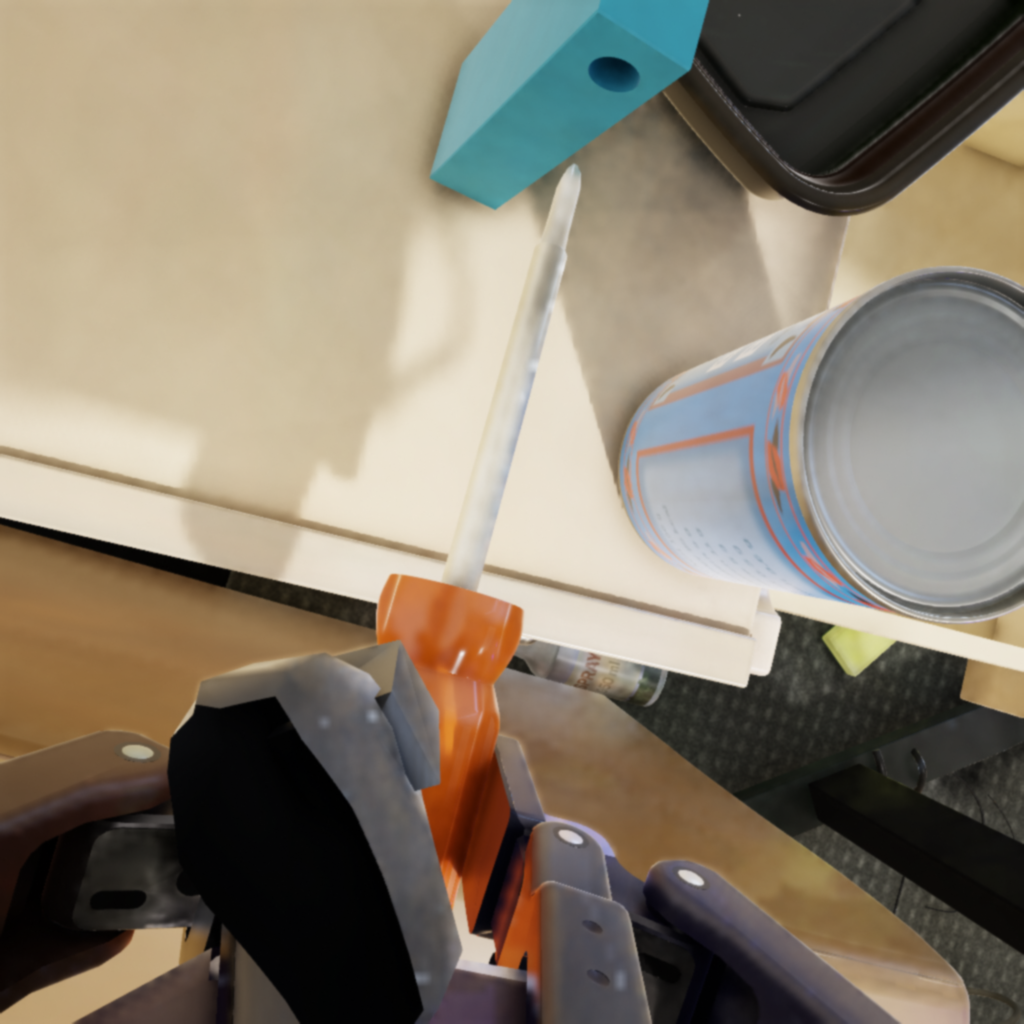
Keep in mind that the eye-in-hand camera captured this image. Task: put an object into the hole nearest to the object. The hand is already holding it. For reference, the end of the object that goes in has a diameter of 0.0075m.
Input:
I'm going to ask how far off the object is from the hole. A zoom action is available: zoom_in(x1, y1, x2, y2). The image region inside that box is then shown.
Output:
zoom_in(440, 10, 770, 340)
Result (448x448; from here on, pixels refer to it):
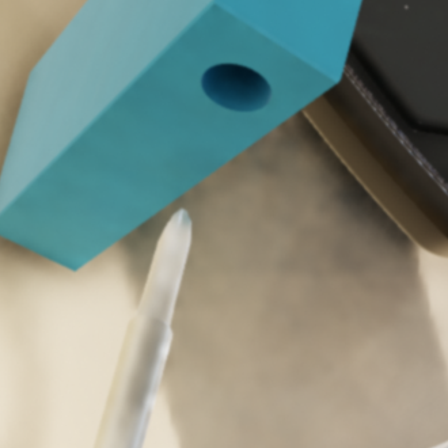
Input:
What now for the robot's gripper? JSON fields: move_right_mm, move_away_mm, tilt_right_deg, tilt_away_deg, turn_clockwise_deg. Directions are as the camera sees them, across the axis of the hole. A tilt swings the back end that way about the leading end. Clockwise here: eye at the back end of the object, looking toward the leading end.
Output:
{"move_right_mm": 3.1, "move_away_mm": -3.1, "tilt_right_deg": 0, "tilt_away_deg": 8, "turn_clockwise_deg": 0}
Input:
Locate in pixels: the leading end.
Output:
x=182, y=210
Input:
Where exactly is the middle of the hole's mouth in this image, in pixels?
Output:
x=236, y=88
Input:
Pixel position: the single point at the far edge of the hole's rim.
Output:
x=230, y=109
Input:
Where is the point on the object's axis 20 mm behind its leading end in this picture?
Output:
x=153, y=316
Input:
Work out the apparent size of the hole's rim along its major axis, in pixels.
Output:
72
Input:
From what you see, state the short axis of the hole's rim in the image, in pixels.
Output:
45
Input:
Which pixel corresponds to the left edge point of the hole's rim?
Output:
x=201, y=78
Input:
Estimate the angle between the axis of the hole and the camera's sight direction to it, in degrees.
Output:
57
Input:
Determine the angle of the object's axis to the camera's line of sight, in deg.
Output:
55
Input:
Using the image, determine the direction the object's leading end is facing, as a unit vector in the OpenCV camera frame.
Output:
[0.25, -0.95, 0.20]
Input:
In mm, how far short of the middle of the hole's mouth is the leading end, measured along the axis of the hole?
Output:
20.7 mm
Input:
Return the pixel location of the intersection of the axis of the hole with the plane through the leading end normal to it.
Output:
x=203, y=206
